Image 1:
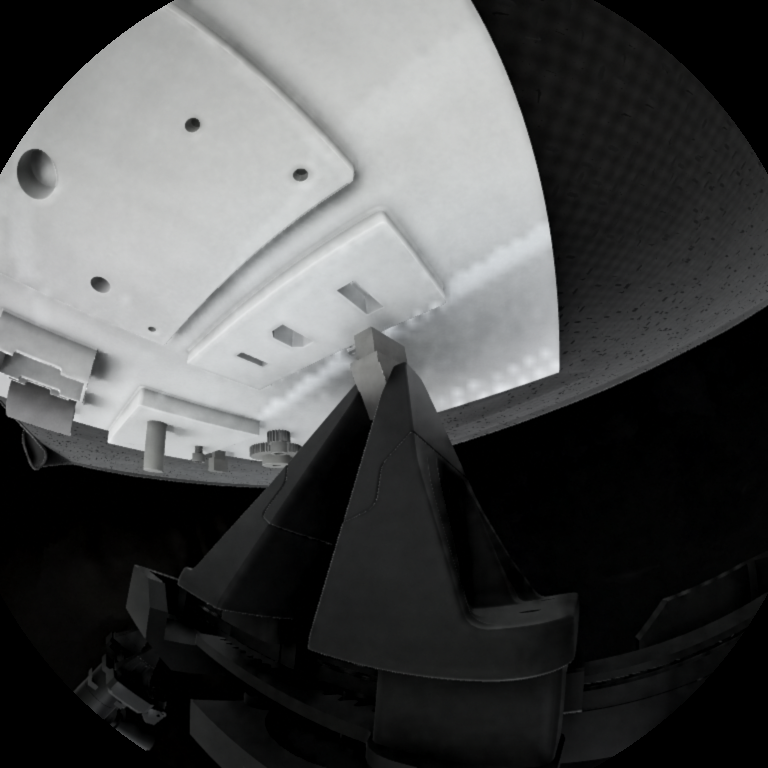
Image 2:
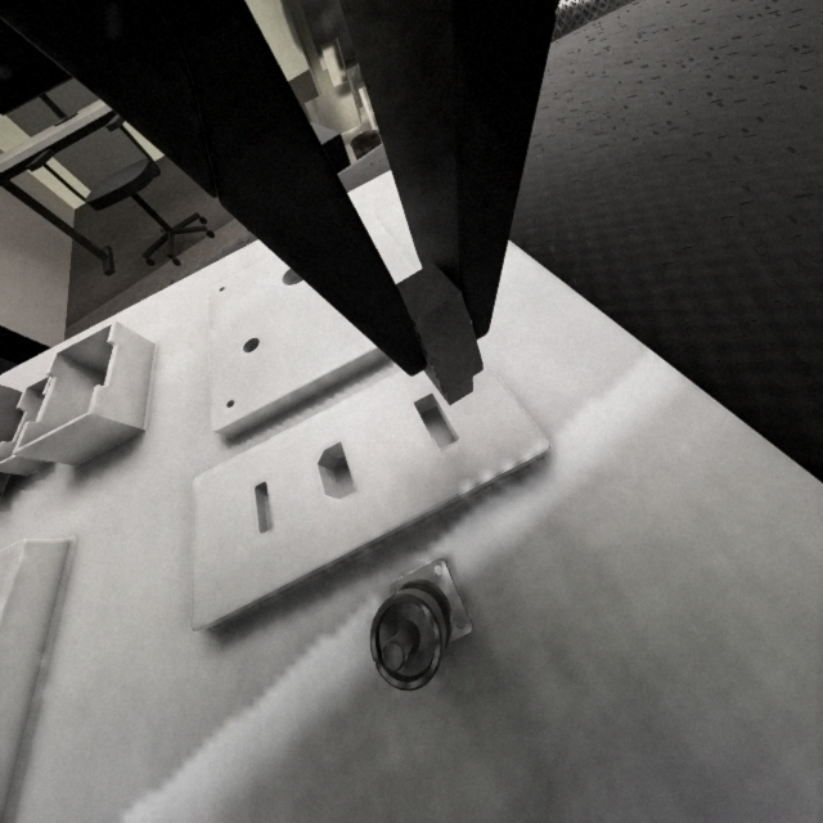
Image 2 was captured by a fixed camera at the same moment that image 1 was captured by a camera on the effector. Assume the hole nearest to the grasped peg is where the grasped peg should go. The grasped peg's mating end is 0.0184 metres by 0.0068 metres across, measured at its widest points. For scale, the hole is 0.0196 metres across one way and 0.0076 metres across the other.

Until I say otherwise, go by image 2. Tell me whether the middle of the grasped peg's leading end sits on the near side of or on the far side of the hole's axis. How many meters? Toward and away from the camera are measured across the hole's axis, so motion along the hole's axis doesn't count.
Far side, 0.0023 m

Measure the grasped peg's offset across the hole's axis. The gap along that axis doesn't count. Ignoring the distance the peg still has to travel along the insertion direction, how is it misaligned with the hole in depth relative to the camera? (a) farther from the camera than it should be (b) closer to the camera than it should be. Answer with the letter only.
a

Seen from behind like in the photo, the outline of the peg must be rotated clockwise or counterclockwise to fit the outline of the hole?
clockwise

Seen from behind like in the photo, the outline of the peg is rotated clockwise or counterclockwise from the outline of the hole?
counterclockwise

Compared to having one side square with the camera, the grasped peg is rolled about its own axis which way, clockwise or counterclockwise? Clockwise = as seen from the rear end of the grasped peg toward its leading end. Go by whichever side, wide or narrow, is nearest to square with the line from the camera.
Counterclockwise
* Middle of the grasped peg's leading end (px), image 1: [380, 341]
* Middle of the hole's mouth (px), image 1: [361, 299]
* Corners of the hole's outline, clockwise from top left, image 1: [336, 290], [354, 280], [383, 307], [367, 315]
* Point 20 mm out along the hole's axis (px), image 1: [366, 344]
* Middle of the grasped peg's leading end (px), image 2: [441, 372]
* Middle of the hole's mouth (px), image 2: [435, 419]
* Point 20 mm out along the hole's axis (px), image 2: [423, 389]
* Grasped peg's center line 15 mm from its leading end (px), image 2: [432, 333]
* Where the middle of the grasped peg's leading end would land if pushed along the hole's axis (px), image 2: [449, 409]
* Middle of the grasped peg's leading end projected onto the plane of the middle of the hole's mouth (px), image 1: [372, 291]
